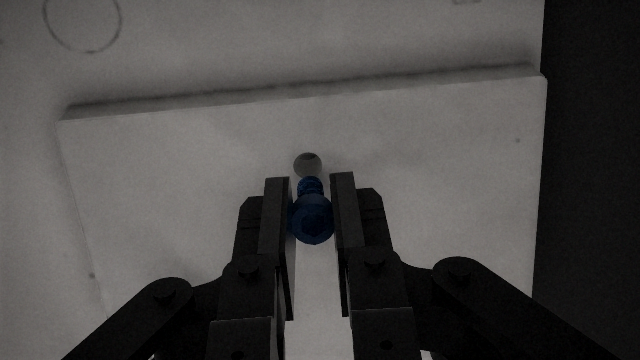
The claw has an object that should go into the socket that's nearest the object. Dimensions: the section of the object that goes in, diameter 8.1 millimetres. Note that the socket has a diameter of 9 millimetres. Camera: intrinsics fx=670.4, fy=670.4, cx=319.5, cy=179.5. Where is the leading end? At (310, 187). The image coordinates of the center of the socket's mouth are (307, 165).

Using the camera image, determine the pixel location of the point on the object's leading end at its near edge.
(309, 175)

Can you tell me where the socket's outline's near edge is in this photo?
(306, 152)

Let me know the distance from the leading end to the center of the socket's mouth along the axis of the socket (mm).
3.4

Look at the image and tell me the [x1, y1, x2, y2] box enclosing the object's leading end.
[297, 175, 323, 199]

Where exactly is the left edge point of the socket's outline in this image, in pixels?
(293, 167)

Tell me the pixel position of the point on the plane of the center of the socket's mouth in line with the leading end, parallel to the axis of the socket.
(309, 182)

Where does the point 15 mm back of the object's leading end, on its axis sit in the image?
(311, 205)

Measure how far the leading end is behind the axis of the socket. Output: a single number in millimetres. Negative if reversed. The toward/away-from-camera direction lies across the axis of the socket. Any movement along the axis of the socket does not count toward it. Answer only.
5.8

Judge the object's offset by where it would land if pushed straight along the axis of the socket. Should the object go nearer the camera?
Yes

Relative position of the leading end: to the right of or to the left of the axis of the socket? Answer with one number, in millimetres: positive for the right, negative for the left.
0.1

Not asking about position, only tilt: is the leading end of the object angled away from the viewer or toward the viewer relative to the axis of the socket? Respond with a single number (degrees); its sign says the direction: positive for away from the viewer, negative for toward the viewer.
5.2

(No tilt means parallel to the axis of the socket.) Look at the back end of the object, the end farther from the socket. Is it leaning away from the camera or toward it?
Toward it

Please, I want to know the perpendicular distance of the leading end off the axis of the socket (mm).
5.8

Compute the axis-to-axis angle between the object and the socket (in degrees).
5.2
